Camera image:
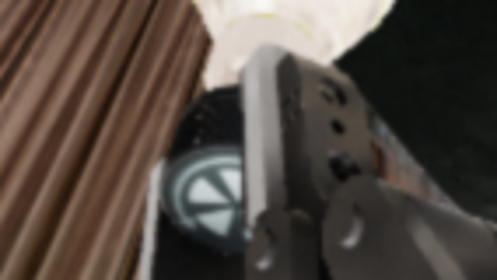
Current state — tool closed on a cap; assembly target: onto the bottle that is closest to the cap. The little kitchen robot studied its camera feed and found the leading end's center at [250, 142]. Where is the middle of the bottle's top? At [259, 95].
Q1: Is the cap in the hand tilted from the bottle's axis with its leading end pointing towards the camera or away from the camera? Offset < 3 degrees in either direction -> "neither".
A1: away

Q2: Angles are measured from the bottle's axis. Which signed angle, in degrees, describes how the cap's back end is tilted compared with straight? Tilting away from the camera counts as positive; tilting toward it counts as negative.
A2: -8.4°

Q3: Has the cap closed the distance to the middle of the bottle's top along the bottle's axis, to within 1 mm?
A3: no

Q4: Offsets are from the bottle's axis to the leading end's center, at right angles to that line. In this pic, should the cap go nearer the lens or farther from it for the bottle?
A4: Nearer

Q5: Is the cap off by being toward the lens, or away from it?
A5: Away from the lens, 2.5 mm.
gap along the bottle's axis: 10.5 mm
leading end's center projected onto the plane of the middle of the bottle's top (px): [259, 102]

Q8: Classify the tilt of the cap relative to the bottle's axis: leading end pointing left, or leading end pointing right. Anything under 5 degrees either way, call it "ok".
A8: ok
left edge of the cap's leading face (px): [178, 125]
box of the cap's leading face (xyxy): [178, 84, 325, 195]
